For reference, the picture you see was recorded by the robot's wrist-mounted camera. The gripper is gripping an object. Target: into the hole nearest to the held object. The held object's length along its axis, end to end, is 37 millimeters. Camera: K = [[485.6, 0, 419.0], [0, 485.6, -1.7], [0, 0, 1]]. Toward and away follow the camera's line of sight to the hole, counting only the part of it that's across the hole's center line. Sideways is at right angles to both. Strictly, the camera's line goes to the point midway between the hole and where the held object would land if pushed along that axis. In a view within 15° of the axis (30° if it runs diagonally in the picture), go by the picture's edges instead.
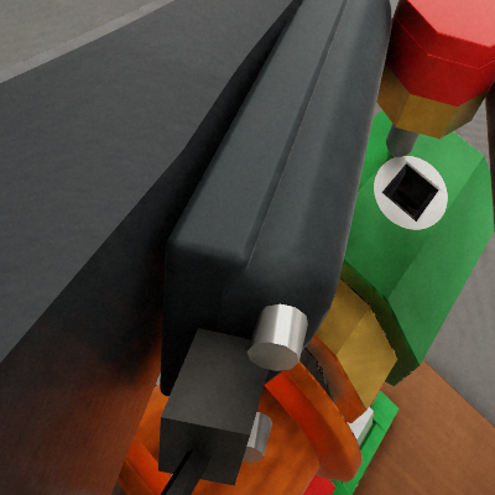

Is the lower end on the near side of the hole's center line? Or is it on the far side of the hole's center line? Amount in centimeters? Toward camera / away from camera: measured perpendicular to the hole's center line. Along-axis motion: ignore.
0.52 cm to the far side
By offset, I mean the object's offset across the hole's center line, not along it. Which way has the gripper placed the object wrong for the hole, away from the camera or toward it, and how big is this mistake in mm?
Away from the camera, 5.2 mm.
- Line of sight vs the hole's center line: 32.1°
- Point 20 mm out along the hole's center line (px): (450, 123)
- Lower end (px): (396, 149)
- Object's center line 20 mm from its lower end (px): (428, 78)
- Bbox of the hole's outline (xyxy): [384, 165, 437, 218]
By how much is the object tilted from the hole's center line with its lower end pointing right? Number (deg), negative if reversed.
1.0
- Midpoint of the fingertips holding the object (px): (441, 29)
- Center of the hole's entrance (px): (411, 190)
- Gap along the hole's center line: 0.06 cm
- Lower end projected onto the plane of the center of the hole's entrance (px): (395, 151)
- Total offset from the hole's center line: 0.77 cm
